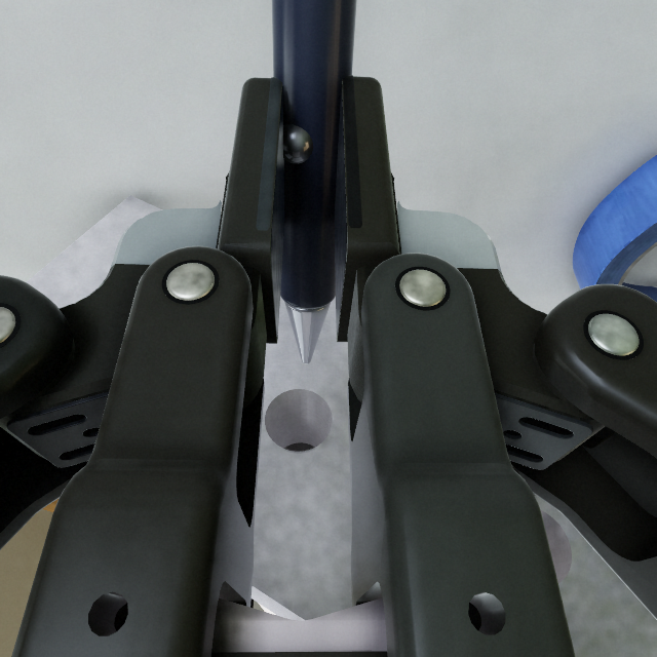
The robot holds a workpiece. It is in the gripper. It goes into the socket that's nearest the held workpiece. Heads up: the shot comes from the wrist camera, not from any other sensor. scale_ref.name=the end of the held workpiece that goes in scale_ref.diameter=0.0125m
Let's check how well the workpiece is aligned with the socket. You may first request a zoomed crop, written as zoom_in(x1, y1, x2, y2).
zoom_in(120, 80, 510, 470)
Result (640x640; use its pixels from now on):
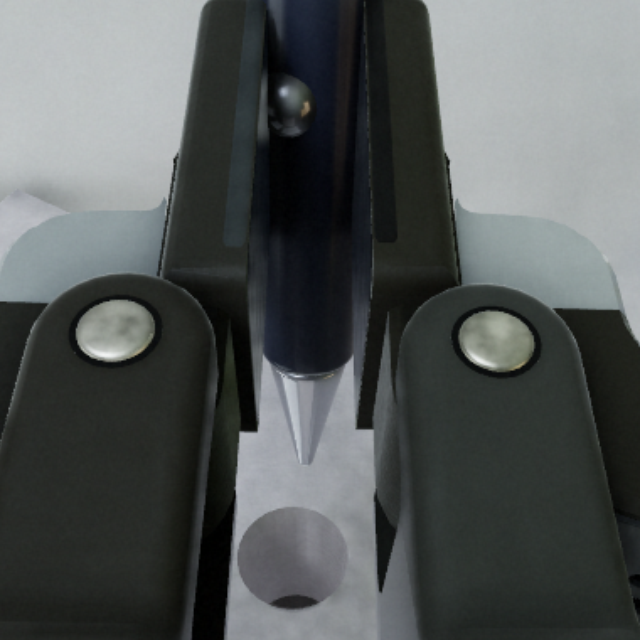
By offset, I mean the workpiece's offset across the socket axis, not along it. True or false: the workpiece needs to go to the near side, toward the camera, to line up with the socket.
True
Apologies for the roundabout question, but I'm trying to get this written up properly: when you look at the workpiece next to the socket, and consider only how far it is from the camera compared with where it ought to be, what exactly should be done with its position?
Move it closer to the camera
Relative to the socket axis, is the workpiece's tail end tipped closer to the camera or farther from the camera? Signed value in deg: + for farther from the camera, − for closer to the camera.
+16.1
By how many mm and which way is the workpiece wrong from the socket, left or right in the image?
2 mm right
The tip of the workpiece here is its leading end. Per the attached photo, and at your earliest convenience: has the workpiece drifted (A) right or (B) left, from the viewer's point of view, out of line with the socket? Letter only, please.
A
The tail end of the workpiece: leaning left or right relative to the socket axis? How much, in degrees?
1.3° right
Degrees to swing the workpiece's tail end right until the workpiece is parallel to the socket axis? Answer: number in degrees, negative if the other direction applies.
-1.3
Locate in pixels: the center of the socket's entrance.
[292, 556]
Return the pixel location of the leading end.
[305, 462]
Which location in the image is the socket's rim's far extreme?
[292, 506]
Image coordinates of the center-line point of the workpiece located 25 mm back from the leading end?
[308, 316]
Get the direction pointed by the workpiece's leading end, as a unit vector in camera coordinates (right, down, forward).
[-0.04, 0.77, 0.63]
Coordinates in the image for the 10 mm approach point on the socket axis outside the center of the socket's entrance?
[291, 528]
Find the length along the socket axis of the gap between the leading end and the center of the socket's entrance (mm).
23
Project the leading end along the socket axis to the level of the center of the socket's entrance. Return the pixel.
[305, 533]
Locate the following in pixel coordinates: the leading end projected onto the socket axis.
[290, 487]
